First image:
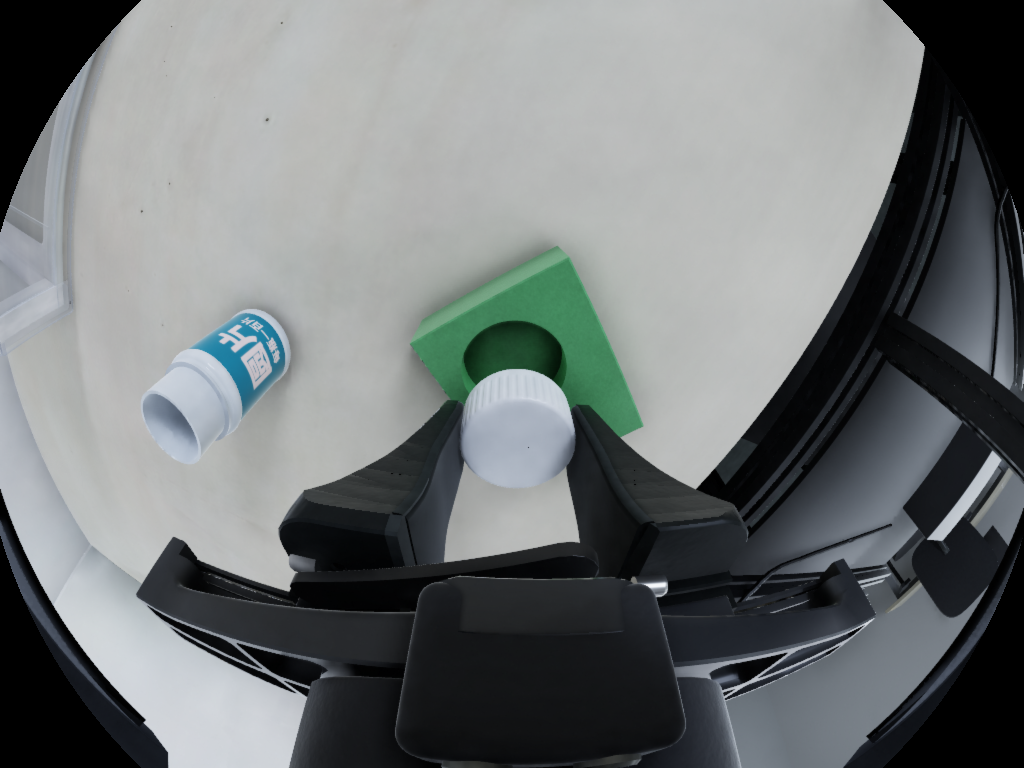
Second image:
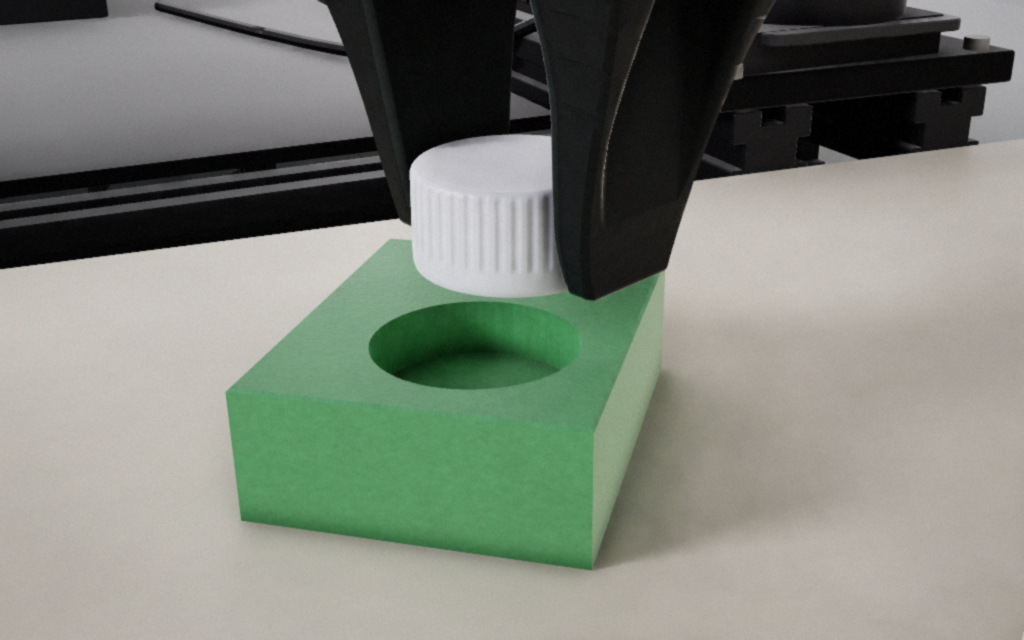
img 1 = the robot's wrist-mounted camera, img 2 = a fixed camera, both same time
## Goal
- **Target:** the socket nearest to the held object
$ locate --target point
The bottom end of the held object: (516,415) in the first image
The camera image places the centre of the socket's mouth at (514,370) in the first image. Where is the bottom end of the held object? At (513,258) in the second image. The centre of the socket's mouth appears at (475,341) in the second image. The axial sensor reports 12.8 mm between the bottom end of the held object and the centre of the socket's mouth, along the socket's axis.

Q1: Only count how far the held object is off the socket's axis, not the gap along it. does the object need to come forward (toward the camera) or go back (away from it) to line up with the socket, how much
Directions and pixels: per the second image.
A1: forward, 7.6 mm
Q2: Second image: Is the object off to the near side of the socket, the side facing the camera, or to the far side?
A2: far
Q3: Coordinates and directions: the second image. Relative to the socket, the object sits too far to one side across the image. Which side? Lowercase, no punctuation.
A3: right
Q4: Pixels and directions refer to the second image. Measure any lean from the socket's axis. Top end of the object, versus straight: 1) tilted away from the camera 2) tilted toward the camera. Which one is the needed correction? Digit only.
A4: 1
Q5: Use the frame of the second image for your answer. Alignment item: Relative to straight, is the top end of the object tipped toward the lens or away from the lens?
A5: The top end is tipped 1.6° toward the lens.
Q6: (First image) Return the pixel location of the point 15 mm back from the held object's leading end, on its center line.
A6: (517,442)
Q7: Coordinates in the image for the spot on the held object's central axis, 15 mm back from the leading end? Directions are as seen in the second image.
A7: (512,178)
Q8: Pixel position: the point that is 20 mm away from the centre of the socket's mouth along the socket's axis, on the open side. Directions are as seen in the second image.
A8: (472,235)
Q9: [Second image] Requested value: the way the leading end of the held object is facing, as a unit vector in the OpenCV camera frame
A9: [0.01, 0.91, 0.42]
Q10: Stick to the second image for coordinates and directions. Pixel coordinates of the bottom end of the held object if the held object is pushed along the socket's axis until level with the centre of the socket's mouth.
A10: (514,324)
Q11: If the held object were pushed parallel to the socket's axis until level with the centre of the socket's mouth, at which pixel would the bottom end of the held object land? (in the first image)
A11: (514,395)
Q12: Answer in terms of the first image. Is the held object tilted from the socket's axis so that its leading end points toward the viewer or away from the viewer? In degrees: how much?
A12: away, 1.2°
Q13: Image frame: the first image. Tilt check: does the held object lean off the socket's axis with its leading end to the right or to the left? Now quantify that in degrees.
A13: right, 1.1°
